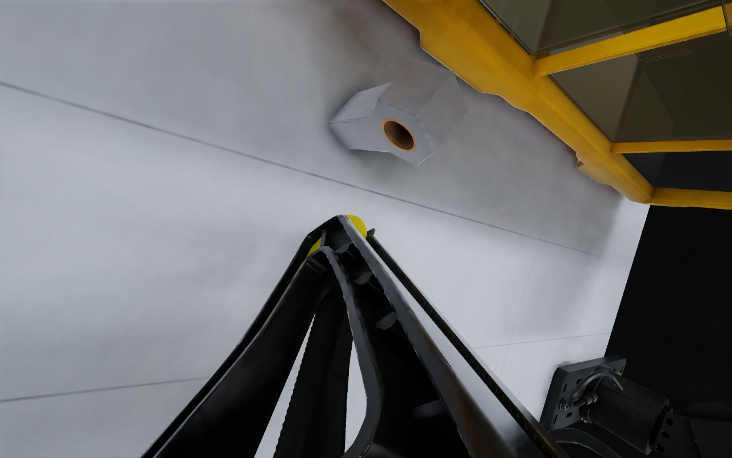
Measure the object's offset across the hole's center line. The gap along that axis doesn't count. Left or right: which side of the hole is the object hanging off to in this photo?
right
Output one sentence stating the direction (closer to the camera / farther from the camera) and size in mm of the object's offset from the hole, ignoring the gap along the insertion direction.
The object is 6.1 mm closer to the camera.
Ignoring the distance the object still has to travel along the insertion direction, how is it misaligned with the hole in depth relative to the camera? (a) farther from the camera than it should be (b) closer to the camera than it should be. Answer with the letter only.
b
